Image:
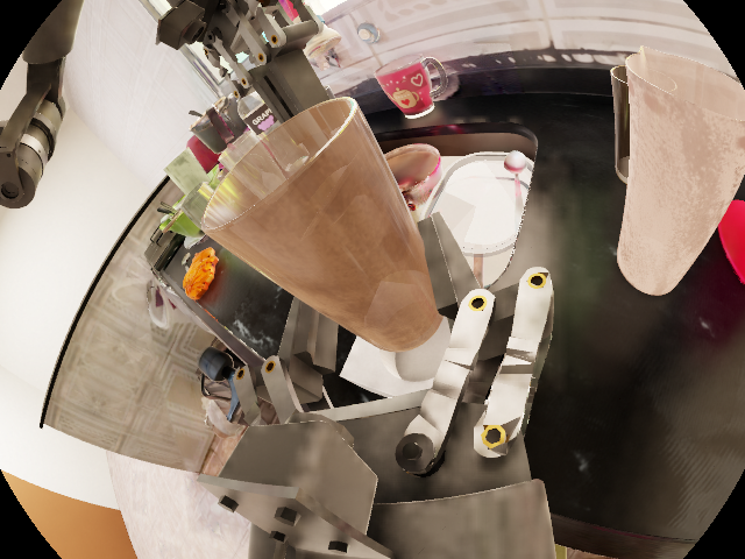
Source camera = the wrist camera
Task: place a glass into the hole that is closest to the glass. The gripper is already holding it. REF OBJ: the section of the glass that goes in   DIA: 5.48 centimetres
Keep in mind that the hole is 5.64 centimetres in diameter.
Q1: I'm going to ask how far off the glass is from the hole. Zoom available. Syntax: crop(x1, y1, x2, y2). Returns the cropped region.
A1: crop(210, 80, 560, 430)
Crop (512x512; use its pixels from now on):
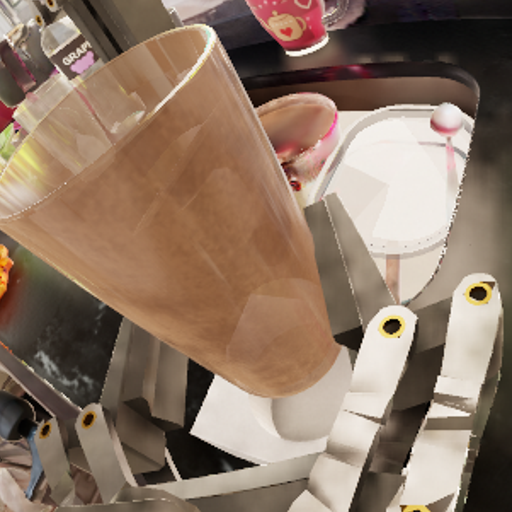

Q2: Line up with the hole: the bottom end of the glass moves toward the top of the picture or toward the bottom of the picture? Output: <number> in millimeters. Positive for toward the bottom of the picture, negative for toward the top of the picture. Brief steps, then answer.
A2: Leading end at (283, 338), hole at (306, 379)
Gap along the axis ≈ 27.7 mm
Pushed straight in, it lands at (305, 366)
Its miss has a component of 12.6 px toward the top of the picture
Scale that way ≈ 2.04 px/mm
Offset = 12.6 / 2.04 = 6.2 mm
Final answer: 6.2
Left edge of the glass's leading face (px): (226, 352)
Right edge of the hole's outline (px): (368, 364)
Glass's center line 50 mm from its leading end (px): (221, 265)
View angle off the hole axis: 29 deg
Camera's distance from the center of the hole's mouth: 18.7 cm
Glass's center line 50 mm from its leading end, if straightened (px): (223, 263)
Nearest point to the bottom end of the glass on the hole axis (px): (283, 352)
